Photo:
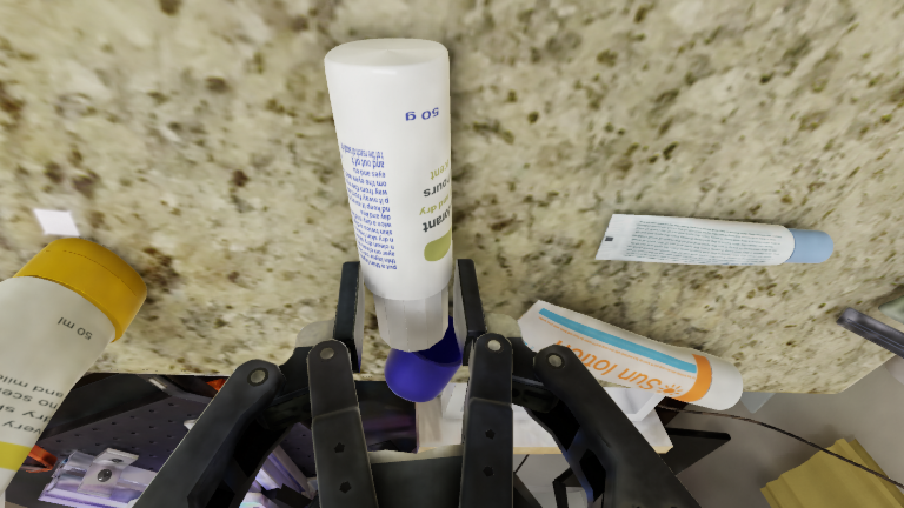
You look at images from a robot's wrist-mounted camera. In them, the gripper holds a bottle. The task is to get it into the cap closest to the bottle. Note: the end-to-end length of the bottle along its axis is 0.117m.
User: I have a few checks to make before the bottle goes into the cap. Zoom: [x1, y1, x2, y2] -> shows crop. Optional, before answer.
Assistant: [260, 110, 640, 490]
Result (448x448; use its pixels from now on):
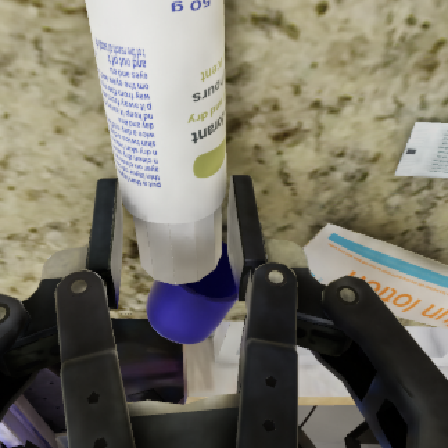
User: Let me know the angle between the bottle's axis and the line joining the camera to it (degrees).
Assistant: 42
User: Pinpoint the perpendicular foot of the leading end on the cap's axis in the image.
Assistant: (218, 247)
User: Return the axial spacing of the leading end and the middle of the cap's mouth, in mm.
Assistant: 11.7
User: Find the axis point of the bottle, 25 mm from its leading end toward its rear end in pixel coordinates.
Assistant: (176, 205)
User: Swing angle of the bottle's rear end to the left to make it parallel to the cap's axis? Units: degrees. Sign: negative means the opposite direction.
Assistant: -22
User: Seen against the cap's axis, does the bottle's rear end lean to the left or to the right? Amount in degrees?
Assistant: 22° left
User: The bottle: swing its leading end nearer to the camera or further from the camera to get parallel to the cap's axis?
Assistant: Nearer
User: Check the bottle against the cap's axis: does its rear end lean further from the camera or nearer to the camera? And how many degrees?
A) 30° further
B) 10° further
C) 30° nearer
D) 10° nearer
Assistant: D
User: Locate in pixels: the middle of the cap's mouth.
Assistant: (208, 265)
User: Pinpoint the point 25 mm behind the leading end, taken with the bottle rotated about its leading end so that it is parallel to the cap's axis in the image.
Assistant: (204, 208)
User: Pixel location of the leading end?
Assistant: (180, 251)
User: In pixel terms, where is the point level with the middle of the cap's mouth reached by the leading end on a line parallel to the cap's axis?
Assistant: (170, 270)
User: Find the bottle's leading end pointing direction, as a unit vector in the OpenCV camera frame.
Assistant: [0.00, 0.78, 0.62]
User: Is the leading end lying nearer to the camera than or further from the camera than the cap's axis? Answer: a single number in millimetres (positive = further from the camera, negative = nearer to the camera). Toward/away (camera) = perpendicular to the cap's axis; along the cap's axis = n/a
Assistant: -13.3
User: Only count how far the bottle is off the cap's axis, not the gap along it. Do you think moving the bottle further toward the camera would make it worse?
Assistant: Yes
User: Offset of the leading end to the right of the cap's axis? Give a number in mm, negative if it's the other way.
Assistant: -12.6
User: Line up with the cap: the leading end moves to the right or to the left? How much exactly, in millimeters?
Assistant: 12.6 mm right
